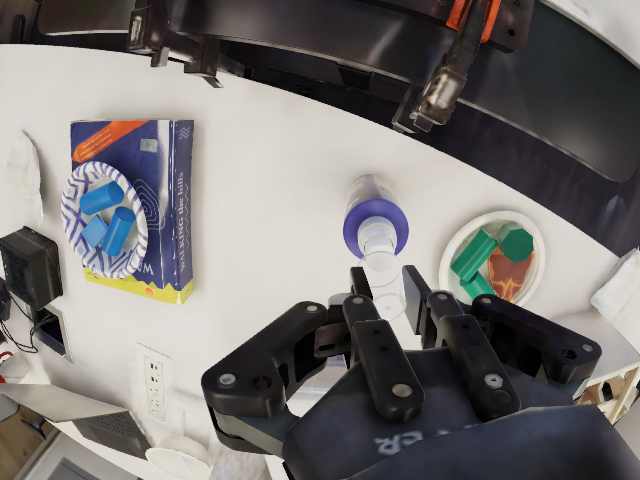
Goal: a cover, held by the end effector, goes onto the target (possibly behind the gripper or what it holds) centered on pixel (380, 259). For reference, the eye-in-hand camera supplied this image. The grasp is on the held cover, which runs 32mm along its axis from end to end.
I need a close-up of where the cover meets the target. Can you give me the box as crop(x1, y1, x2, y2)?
crop(330, 210, 440, 320)
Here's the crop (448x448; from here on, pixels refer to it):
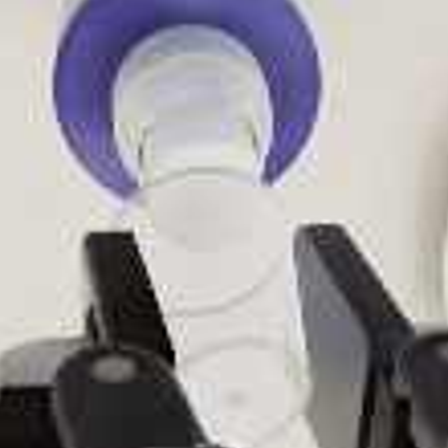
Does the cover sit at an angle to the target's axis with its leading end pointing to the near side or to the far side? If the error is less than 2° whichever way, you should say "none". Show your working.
If it were straight, the cover would be seen about 25° from end-on
It's seen about 38° from end-on
Its back end leans 38 - 25 = 13° to the far side, so its leading end points to the near side
Answer: near side
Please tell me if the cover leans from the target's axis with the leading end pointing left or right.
left
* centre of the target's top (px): (205, 201)
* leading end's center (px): (197, 242)
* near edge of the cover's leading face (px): (188, 166)
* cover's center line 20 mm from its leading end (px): (220, 337)
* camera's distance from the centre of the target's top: 19.6 cm
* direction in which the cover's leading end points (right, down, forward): [0.00, -0.52, 0.85]
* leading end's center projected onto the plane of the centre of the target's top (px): (193, 205)
